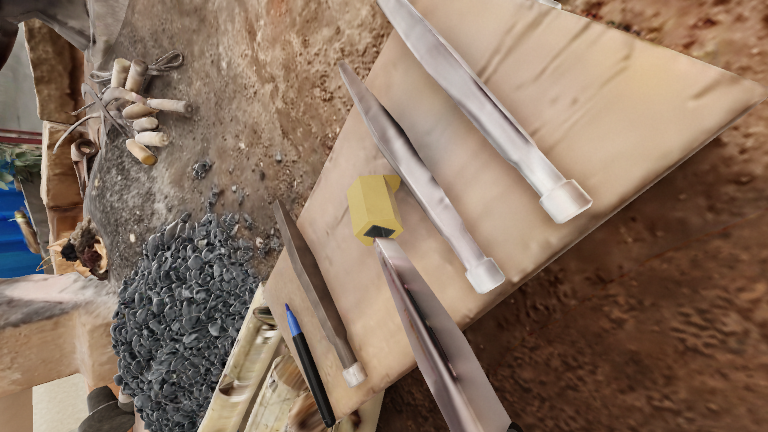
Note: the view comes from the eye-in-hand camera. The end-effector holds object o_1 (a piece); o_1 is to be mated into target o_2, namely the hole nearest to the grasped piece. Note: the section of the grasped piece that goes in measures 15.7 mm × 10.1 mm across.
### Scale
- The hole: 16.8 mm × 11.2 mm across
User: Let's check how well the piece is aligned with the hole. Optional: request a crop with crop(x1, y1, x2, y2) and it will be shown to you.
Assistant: crop(330, 180, 460, 310)
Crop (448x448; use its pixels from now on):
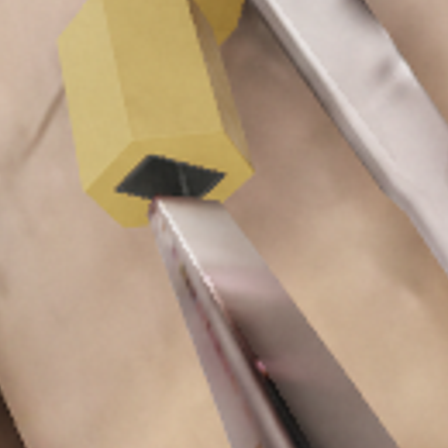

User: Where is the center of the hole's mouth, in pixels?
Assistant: [170, 182]

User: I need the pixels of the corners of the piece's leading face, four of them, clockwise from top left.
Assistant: [152, 190], [220, 197], [210, 219], [143, 213]

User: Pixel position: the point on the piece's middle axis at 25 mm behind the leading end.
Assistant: [227, 291]

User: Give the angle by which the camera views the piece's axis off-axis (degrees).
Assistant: 43

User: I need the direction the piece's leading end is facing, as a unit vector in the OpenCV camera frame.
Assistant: [-0.32, -0.55, 0.77]

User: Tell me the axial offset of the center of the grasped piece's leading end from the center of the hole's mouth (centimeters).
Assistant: 0.49

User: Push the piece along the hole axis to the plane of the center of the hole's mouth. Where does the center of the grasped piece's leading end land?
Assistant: [177, 185]

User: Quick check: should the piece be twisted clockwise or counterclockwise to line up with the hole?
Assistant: clockwise

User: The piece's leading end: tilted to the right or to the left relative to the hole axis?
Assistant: Left

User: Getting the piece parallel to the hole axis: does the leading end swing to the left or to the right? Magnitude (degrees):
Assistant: 10° right

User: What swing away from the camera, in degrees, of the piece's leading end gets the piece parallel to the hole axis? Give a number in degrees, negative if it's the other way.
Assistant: -15

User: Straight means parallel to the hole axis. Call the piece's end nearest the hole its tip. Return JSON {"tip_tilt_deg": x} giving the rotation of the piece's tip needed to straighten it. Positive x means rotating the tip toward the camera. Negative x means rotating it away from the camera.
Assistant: {"tip_tilt_deg": 15}
